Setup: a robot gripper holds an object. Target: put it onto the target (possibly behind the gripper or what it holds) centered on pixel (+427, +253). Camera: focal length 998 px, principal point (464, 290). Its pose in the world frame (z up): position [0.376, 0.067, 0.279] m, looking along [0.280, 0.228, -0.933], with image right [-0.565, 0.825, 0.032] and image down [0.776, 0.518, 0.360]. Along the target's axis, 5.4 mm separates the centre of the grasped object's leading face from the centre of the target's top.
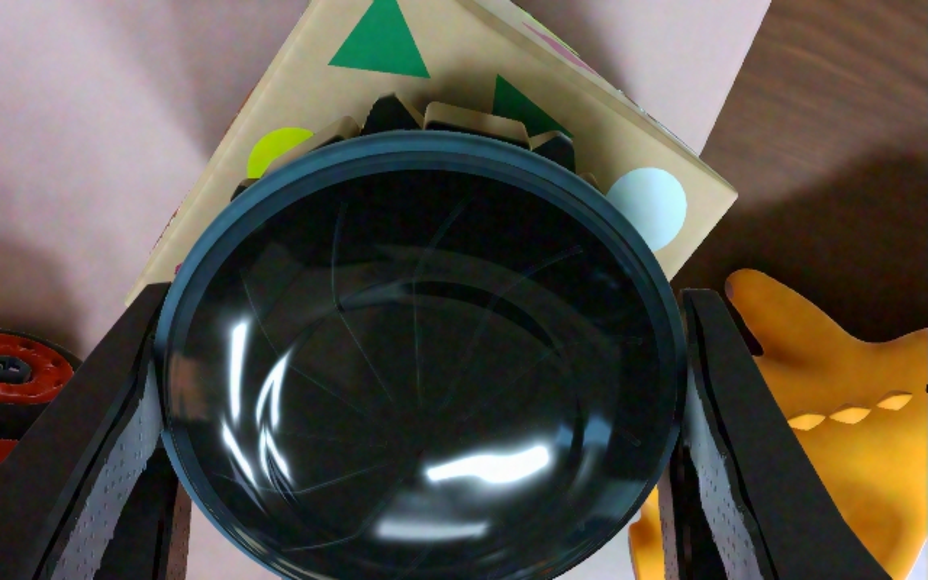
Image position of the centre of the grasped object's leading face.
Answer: (427, 309)
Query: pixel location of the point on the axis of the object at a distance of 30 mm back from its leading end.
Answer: (420, 432)
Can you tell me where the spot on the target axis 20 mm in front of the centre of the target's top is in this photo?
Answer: (427, 315)
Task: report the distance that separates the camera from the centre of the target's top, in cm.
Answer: 12.4 cm
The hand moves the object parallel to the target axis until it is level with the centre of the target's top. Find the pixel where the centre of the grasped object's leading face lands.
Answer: (427, 293)
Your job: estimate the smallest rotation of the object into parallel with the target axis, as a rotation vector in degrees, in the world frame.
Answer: [-1, -1, 0]
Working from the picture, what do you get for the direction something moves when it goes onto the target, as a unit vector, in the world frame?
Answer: [0.00, 0.00, -1.00]
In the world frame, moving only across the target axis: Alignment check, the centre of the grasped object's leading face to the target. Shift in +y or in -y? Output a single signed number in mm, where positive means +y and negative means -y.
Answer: -3
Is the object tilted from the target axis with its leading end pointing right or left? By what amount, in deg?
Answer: right, 1°
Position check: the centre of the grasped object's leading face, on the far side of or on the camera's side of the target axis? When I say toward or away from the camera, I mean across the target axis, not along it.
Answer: far side
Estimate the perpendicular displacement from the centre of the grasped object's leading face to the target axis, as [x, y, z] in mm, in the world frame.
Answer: [-4.4, -3.0, 0.0]
